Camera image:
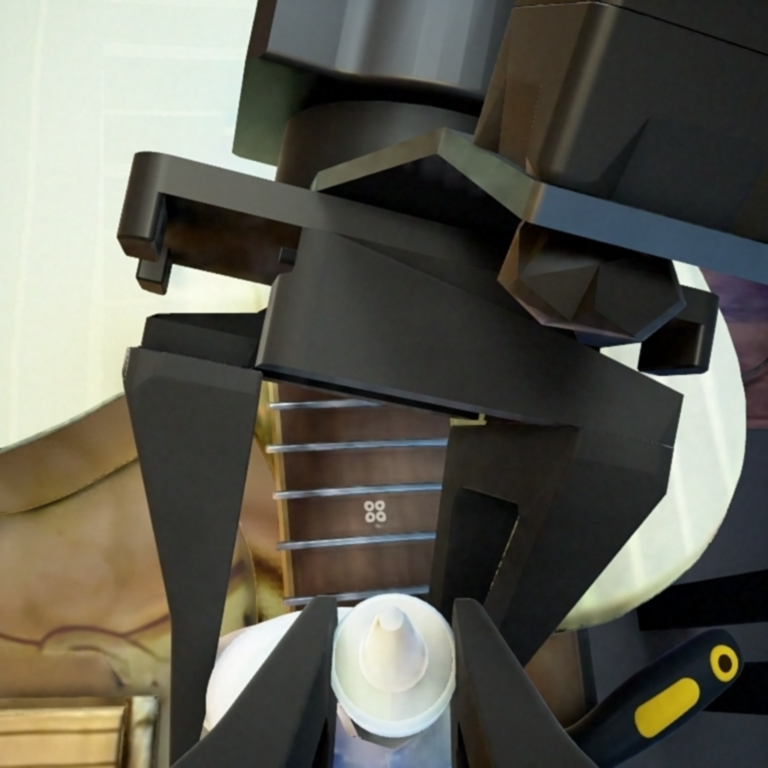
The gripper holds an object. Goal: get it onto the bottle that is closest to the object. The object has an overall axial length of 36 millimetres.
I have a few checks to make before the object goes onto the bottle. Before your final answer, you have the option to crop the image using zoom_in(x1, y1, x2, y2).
zoom_in(200, 398, 570, 768)
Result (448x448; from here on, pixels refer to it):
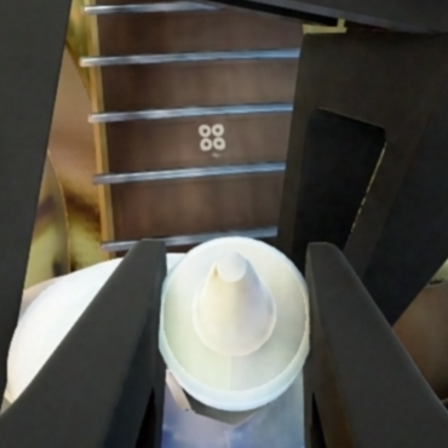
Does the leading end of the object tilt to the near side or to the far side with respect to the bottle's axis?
Far side
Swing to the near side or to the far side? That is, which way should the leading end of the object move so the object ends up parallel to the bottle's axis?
Near side
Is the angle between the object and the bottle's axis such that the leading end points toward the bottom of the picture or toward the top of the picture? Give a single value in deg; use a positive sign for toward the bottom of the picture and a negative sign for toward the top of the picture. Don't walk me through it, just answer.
7
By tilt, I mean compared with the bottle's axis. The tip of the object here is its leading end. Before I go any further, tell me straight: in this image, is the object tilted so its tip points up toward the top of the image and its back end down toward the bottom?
No
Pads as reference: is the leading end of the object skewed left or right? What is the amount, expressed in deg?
0°
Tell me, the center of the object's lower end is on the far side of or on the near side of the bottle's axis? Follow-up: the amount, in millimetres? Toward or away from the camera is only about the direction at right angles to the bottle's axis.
Near side, 0.5 mm
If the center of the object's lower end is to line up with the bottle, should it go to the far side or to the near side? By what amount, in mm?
Far side, 0.5 mm
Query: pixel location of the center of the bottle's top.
(228, 365)
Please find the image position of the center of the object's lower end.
(235, 330)
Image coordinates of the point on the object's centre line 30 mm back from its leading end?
(232, 279)
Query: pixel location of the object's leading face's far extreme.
(309, 331)
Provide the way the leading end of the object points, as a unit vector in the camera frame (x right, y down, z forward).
[0.02, 0.45, 0.89]
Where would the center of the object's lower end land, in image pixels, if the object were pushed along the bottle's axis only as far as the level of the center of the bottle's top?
(225, 330)
